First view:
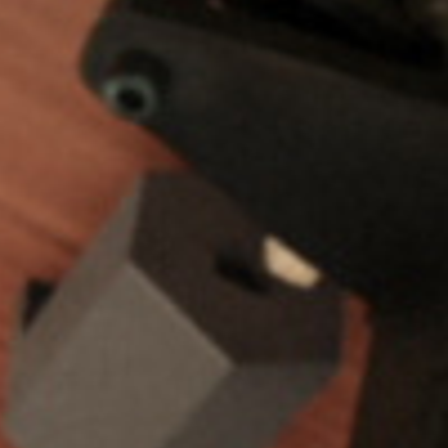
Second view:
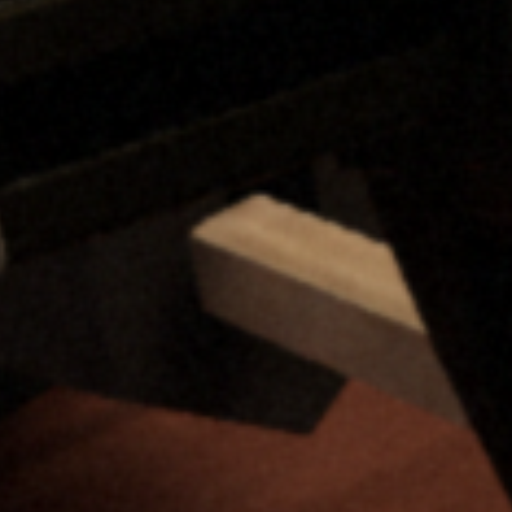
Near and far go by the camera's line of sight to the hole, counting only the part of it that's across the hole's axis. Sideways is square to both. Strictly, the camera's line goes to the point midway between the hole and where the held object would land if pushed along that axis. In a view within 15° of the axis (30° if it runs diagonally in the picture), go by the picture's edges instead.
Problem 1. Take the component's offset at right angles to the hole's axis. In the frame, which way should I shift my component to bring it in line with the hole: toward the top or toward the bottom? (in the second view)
top

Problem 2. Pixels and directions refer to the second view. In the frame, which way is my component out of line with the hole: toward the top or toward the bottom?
bottom

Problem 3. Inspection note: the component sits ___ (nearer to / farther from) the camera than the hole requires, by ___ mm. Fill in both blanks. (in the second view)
Nearer to, 4 mm

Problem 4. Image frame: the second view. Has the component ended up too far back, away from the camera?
No

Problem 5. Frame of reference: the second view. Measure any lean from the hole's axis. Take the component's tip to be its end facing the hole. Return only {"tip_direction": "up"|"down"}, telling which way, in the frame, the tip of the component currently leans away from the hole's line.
{"tip_direction": "up"}

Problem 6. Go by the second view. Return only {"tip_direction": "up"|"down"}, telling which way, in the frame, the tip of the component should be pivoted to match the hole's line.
{"tip_direction": "down"}
